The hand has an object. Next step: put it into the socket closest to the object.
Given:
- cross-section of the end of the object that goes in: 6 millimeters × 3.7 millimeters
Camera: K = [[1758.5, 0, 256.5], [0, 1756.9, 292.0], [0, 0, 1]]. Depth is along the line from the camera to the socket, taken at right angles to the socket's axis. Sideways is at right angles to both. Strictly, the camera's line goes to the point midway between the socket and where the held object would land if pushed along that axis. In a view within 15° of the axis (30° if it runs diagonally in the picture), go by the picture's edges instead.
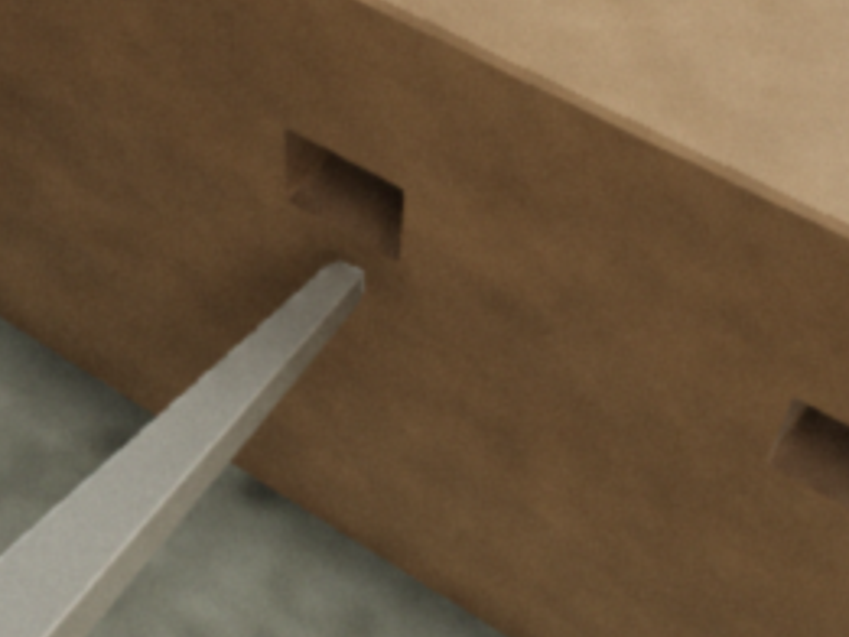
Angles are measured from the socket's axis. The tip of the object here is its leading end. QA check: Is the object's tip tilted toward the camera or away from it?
The tip is tilted 5° away from the camera.
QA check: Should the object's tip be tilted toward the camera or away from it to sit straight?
The tip should be tilted 5° toward the camera.
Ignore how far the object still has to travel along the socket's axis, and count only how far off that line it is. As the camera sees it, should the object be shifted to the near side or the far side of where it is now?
the near side
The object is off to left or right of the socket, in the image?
Right
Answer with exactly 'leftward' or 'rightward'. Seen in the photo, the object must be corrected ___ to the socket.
leftward
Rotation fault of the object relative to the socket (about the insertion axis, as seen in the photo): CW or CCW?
CCW
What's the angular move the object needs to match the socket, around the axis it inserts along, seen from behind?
7 degrees clockwise
